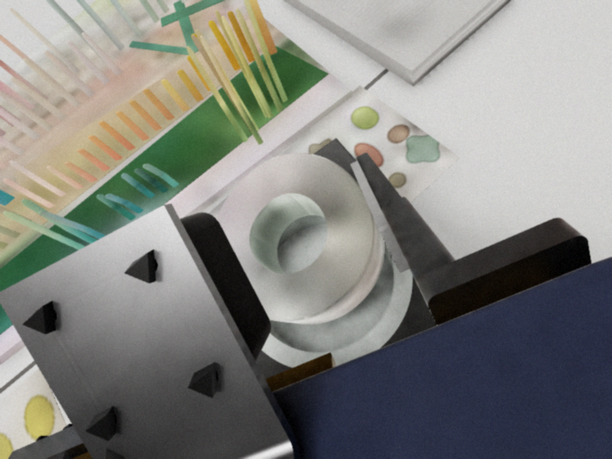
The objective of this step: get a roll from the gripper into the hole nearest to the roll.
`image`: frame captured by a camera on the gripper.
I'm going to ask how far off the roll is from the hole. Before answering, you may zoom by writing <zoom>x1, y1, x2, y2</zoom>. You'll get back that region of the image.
<zoom>150, 89, 520, 459</zoom>
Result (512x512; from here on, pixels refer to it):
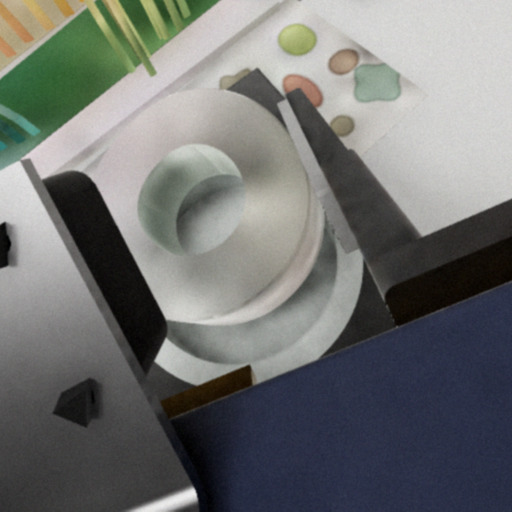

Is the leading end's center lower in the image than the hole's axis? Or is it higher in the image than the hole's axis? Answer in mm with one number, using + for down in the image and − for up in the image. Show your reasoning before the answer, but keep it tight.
Leading end at (221, 221), hole at (233, 259)
Gap along the axis ≈ 8.8 mm
Pushed straight in, it lands at (227, 229)
Its miss has a component of 29.9 px up in the image
Scale that way ≈ 2.87 px/mm
Offset = 29.9 / 2.87 = 10.4 mm
So: -10.4

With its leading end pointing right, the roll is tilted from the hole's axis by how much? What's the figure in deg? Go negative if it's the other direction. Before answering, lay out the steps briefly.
Leading end at (221, 221)
20 mm back along its center line: (201, 206)
If it were straight, that would be at (206, 198)
The difference has a component of 5.0 px left
At about 3.32 px/mm, that's 5.0 / 3.32 = 1.5 mm
Its upper end leans asin(1.5 / 20) = 4° that way, so its leading end points right
So: +4

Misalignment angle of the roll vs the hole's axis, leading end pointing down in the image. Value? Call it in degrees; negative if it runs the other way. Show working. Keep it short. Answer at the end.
Leading end at (221, 221)
20 mm back along its center line: (201, 206)
If it were straight, that would be at (206, 198)
The difference has a component of 7.2 px down in the image
At about 3.19 px/mm, that's 7.2 / 3.19 = 2.3 mm
Its upper end leans asin(2.3 / 20) = 7° that way, so its leading end points up in the image
So: -7
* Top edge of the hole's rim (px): (232, 166)
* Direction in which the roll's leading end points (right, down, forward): [0.31, 0.25, 0.92]
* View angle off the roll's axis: 22°
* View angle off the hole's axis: 20°
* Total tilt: 8°
